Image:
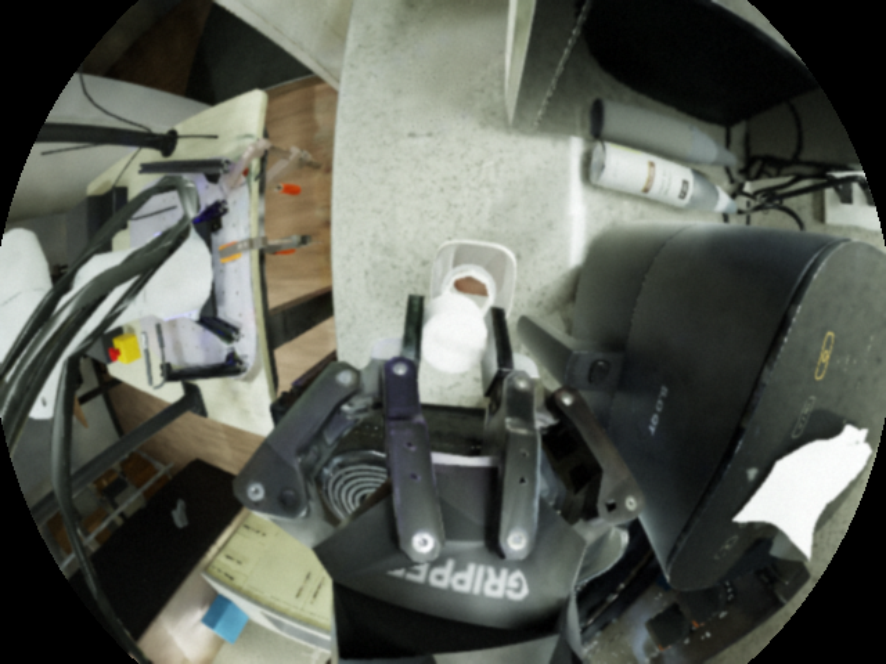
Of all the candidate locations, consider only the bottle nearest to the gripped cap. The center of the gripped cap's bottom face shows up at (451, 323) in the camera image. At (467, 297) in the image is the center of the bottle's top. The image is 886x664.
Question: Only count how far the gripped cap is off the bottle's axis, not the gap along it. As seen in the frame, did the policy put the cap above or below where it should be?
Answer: Below
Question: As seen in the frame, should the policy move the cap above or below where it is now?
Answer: Above
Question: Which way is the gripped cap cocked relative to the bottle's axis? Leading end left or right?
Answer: left
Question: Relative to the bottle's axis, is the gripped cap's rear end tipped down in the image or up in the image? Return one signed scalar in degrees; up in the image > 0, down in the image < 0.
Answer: -8
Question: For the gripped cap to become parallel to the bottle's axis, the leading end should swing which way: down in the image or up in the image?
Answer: down
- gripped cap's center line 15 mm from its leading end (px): (453, 336)
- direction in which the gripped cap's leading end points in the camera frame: [-0.03, -0.42, 0.91]
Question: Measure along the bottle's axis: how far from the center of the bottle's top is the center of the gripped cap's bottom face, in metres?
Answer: Unclear from nearly end-on: roughly 0.004 to 0.021 m. A look from the side would help.
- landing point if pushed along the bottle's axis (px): (454, 317)
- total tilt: 12 deg
